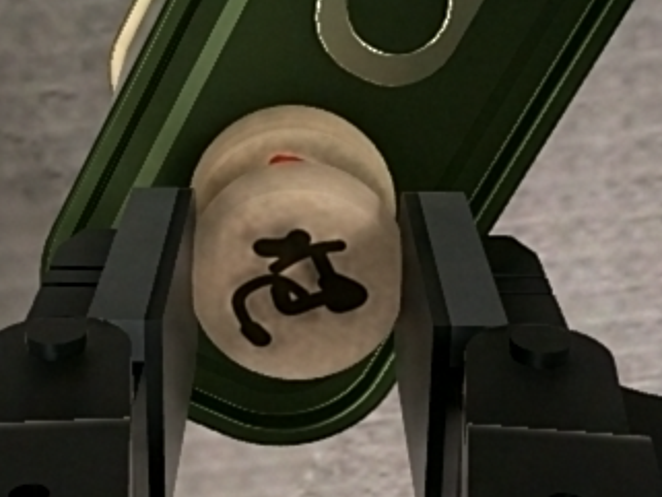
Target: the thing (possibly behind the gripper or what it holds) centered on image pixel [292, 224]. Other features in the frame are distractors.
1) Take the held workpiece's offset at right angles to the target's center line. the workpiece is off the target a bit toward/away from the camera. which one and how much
away, 2.1 mm
